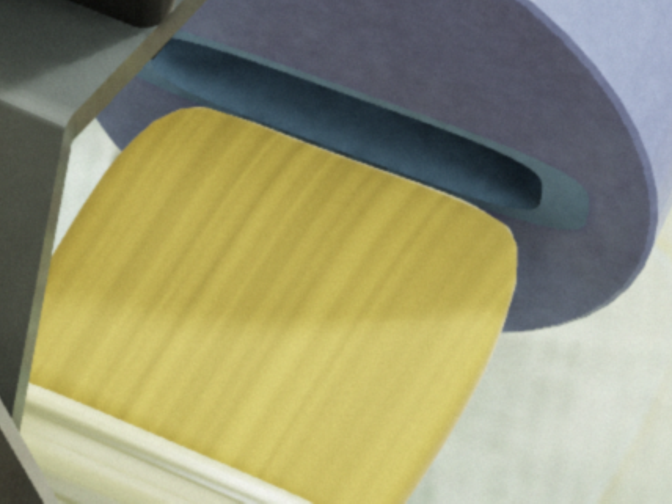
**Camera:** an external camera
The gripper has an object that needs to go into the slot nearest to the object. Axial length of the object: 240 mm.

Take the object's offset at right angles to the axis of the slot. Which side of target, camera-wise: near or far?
Far.
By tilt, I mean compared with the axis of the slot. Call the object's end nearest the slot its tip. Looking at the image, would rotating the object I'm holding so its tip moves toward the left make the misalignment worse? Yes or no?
No
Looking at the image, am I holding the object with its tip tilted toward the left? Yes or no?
No
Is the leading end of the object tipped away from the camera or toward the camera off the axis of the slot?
away
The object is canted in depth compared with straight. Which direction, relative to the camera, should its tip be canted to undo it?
Toward the camera
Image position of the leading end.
[356, 163]
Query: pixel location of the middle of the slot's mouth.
[341, 122]
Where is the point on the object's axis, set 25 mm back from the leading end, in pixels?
[280, 283]
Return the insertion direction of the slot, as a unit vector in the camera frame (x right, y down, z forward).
[0.43, -0.71, 0.56]
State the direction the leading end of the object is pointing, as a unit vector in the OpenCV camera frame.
[0.44, -0.62, 0.65]
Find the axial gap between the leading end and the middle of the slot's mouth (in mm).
3.2 mm
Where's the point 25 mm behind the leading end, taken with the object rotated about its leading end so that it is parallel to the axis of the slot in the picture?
[282, 298]
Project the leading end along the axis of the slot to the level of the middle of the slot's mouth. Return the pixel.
[365, 147]
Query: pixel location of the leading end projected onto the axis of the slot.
[332, 138]
